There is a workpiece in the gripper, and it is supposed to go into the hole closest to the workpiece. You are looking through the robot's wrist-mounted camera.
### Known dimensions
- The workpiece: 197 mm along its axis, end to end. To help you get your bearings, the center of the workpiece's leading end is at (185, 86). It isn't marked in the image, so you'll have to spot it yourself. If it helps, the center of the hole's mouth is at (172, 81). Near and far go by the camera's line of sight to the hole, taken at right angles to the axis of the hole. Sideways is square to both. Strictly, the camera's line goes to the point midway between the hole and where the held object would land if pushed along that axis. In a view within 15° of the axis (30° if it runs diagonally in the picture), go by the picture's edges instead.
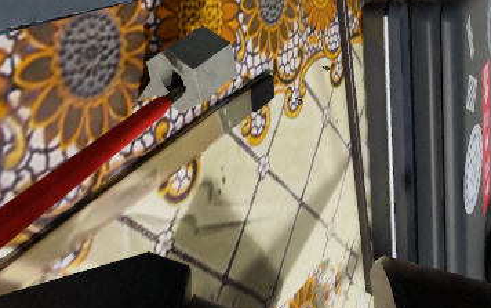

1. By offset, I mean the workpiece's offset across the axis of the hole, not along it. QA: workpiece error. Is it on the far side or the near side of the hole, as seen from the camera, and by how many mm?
Near side, 9.6 mm

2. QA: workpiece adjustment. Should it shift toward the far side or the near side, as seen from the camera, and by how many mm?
Far side, 9.6 mm

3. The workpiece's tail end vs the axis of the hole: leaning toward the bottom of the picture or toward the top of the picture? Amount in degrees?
1° up

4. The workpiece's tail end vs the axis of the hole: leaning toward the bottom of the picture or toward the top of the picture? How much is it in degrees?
1° up

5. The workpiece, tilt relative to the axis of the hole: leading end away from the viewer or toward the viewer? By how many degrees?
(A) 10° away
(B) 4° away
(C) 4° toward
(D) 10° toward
A

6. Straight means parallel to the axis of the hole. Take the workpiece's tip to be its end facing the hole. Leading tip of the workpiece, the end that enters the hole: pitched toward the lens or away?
Away
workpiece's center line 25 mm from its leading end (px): (147, 113)
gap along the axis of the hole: 4.5 mm
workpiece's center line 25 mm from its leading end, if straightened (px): (141, 119)
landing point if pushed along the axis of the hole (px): (192, 81)
